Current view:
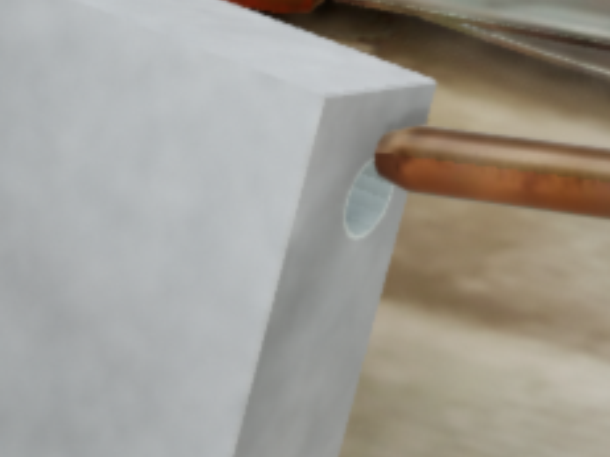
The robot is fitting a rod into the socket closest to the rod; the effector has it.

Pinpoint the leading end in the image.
x=388, y=155
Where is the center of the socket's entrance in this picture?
x=369, y=196
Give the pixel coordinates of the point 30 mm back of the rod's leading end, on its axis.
x=587, y=181
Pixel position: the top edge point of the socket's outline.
x=385, y=158
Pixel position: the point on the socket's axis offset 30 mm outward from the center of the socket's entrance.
x=568, y=275
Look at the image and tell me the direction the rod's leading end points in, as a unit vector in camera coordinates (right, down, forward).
[-0.89, -0.10, 0.45]
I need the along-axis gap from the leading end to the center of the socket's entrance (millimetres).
3.0 mm
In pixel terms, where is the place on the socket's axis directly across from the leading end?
x=389, y=204
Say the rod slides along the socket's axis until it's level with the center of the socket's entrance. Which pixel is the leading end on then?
x=369, y=148
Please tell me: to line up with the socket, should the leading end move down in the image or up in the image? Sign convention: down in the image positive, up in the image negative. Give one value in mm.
5.8
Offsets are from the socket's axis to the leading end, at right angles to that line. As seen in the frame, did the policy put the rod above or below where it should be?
Above
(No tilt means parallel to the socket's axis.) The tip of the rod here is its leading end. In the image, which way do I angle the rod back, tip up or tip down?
Tip up
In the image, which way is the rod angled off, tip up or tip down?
Tip down
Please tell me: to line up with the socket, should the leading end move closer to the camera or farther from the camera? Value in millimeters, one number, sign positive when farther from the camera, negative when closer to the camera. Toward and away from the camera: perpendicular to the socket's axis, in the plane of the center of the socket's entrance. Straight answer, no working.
5.2
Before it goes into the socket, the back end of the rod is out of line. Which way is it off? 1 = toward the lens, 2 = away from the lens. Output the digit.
1
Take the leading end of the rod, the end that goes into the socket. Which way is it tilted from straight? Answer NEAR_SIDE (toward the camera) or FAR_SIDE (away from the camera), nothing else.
FAR_SIDE
